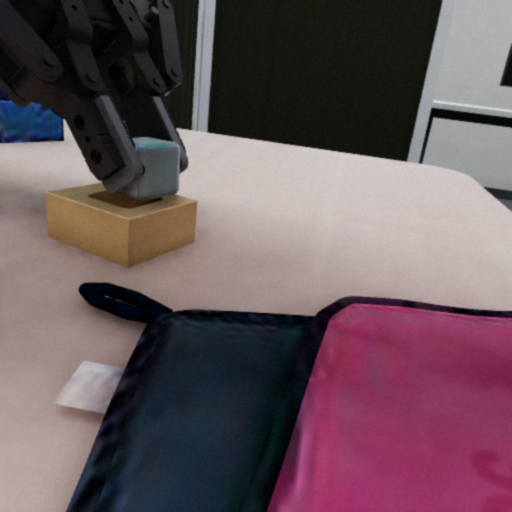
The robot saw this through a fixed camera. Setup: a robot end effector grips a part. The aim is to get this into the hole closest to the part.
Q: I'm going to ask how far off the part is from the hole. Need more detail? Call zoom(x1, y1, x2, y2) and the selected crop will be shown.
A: zoom(60, 100, 270, 310)
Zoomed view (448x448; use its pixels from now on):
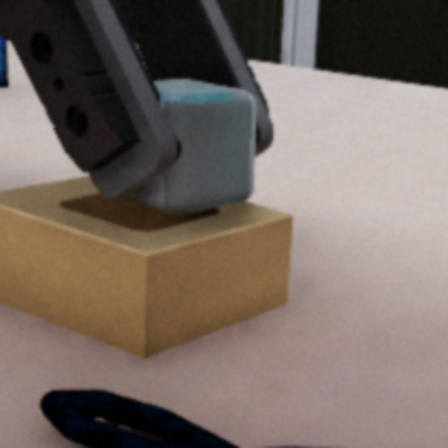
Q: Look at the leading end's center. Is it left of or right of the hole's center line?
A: Right
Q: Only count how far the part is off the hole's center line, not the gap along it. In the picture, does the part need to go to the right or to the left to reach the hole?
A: It needs to go to the left.
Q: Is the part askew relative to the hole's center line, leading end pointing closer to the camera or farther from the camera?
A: Closer
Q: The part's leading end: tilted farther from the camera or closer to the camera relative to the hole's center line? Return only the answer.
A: Closer
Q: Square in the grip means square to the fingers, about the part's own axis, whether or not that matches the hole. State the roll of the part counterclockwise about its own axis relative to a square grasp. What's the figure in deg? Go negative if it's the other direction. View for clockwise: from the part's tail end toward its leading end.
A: -9
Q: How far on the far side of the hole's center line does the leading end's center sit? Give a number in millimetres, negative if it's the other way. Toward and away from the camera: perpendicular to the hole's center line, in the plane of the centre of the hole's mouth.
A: -2.2
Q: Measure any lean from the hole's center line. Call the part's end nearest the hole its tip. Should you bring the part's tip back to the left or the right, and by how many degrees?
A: The left, 2°
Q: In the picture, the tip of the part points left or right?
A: right
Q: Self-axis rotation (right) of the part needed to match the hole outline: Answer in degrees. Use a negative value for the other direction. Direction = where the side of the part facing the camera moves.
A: 9
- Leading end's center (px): (180, 199)
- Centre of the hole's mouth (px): (140, 207)
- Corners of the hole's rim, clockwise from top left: (45, 202), (137, 185), (231, 212), (144, 233)
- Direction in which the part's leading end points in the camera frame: [-0.07, 0.94, 0.34]
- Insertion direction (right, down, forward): [-0.12, 0.93, 0.36]
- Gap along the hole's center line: 2.9 mm
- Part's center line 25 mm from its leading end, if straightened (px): (184, 88)
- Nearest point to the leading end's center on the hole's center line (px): (140, 195)
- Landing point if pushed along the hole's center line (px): (180, 212)
